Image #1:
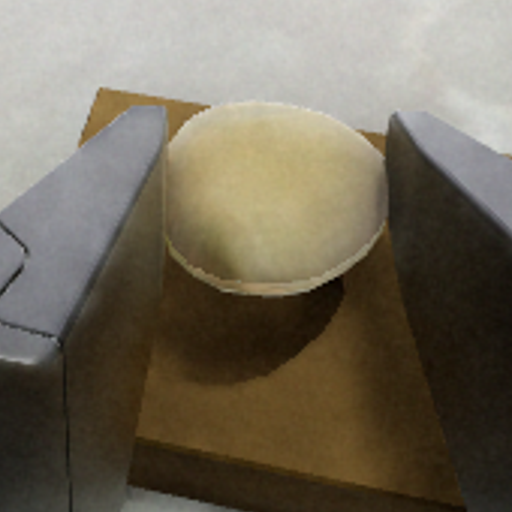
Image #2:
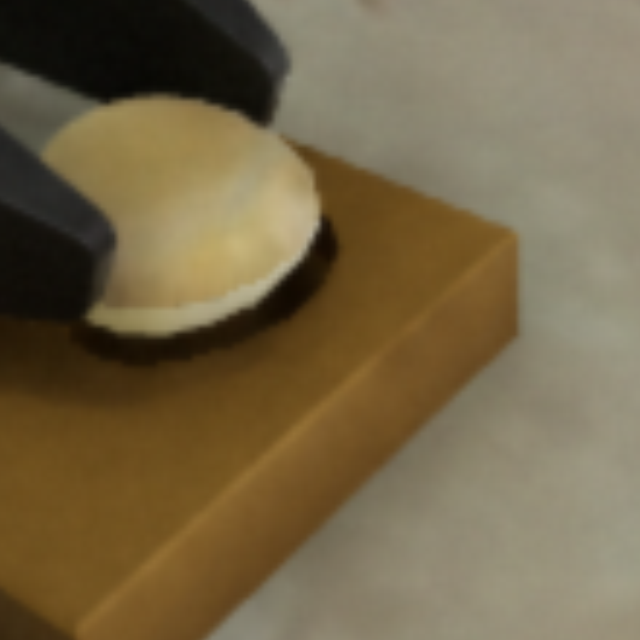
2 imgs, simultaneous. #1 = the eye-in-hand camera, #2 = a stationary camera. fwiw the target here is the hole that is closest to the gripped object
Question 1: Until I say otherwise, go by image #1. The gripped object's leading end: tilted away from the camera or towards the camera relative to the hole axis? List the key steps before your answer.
If it were straight, the gripped object would be seen about 34° from end-on
It's seen about 42° from end-on
Its tail end leans 42 - 34 = 8° away from the camera, so its leading end points towards the camera
Answer: Towards
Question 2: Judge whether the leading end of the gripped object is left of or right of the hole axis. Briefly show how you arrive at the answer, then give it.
Leading end at (268, 215), hole at (221, 265)
Gap along the axis ≈ 6.5 mm
Pushed straight in, it lands at (265, 245)
Its miss has a component of 41.6 px right
Scale that way ≈ 8.13 px/mm
Offset = 41.6 / 8.13 = 5.1 mm
Answer: Right
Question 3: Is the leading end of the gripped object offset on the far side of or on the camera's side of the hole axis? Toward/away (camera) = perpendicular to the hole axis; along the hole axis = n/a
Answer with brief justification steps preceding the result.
Image #1: leading end at (268, 215), hole at (221, 265)
Image #2: leading end at (167, 245), hole at (181, 258)
Let g be the gap along the axis, d the offset away from image #1's camera, and s the offset to the right in image #1
s ≈ 5.1 mm
In image #1 it looks 6.1 mm out along the axis: 0.52 g + 0.85 d - 0.04 s = 6.1
In image #2 it looks 1.5 mm out along the axis: 0.8 g - 0.42 d - 0.44 s = 1.5
Solving: g = 6.5 mm, d = 3.4 mm
Answer: Far side
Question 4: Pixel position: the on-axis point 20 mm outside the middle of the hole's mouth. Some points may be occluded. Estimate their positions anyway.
(227, 165)
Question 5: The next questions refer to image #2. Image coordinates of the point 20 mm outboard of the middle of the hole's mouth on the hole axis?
(155, 88)
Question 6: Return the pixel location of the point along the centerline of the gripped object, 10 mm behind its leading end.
(166, 161)
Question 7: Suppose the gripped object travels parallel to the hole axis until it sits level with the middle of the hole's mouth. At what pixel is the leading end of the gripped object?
(176, 298)
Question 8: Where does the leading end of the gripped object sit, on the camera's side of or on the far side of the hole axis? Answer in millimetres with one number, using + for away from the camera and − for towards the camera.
-6.1
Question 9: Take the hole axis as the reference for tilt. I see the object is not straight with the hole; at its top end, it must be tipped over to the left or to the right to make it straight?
It must be tipped to the left.
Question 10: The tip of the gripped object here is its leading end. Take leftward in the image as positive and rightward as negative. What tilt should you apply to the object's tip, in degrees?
-7°
